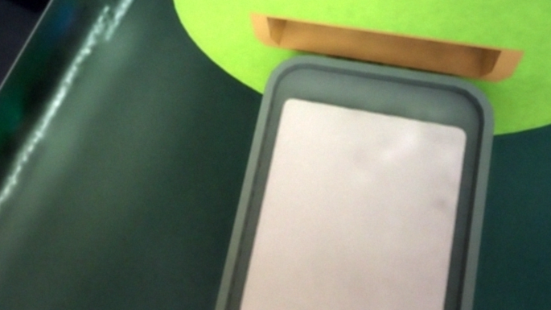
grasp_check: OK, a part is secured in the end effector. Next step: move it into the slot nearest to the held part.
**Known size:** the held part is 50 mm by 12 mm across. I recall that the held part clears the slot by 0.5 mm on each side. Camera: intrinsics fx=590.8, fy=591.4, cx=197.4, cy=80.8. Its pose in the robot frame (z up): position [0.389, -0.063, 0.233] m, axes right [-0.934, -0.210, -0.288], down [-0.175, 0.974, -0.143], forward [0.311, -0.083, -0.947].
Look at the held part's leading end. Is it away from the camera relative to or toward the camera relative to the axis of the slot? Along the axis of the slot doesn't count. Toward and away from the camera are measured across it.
Away

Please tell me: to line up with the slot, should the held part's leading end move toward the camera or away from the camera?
Toward
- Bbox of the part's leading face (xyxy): [291, 52, 477, 95]
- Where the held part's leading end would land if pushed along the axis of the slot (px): [381, 59]

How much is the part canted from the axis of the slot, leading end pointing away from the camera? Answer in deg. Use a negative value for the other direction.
-9.7

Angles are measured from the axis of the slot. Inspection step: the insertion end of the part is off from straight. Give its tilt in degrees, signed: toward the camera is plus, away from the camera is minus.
9.7°
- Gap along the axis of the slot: 4 mm
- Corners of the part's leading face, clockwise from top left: [291, 52], [477, 80], [468, 95], [294, 67]

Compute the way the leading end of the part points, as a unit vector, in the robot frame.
[0.02, -0.99, -0.17]

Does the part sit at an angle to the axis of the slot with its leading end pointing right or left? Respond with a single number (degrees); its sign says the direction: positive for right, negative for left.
-1.3

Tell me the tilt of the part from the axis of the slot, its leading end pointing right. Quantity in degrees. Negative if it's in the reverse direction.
-1.3
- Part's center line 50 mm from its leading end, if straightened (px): [336, 285]
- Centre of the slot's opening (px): [375, 47]

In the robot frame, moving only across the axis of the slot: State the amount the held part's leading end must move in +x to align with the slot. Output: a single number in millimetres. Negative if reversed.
2

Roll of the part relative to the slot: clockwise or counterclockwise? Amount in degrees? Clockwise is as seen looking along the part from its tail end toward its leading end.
Clockwise, 1.1°

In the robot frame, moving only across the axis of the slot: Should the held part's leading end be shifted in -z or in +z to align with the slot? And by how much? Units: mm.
+z, 5 mm
